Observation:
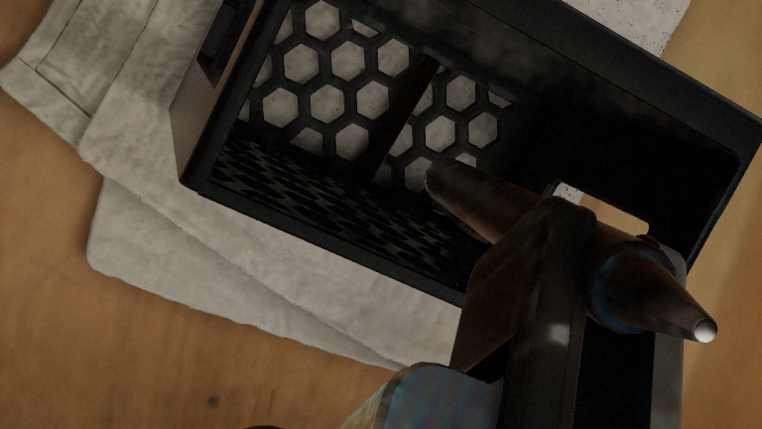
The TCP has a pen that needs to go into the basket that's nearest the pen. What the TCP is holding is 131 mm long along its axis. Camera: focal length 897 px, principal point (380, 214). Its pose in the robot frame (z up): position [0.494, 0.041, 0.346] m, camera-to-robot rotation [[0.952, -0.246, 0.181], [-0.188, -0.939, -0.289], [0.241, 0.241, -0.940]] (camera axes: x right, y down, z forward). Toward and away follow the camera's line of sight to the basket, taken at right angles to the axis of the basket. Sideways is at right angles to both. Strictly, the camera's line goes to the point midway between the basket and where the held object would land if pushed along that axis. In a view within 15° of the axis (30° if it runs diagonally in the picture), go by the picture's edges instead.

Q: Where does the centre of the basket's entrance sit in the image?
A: (495, 167)

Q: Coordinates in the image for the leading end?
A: (445, 179)

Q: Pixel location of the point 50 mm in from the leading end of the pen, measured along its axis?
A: (495, 208)

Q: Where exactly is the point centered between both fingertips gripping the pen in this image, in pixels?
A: (571, 261)

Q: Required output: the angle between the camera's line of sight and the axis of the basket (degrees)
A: 24°

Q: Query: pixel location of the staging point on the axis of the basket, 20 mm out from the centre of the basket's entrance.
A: (527, 184)

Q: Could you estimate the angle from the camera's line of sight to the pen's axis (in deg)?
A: 12°

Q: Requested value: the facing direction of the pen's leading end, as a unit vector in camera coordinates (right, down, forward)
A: [-0.11, -0.14, 0.98]

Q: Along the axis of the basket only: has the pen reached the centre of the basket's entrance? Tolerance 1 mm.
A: no

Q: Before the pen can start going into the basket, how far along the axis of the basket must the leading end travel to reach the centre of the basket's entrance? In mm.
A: 7 mm

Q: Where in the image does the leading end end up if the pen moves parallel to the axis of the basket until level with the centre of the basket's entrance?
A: (436, 173)

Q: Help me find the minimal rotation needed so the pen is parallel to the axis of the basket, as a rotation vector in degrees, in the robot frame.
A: [7, 6, 0]

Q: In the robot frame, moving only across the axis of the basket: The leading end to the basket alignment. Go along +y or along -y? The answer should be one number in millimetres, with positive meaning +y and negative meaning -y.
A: -2

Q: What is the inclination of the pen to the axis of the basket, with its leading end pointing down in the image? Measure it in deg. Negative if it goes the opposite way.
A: 1

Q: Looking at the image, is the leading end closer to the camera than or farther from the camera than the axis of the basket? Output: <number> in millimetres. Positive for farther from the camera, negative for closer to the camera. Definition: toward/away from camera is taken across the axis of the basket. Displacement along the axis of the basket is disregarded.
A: -13

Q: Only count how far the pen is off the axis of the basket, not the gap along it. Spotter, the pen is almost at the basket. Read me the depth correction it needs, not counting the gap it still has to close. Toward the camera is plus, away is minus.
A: -13 mm

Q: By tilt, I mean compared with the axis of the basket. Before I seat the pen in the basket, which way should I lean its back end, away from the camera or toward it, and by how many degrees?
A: Away from the camera, by 10 degrees.

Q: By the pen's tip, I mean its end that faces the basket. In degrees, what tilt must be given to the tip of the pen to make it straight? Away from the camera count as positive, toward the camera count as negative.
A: -10°

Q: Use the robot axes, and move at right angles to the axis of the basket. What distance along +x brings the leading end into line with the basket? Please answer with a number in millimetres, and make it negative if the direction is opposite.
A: 15

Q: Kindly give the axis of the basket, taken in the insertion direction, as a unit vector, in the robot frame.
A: [0.00, 0.00, -1.00]
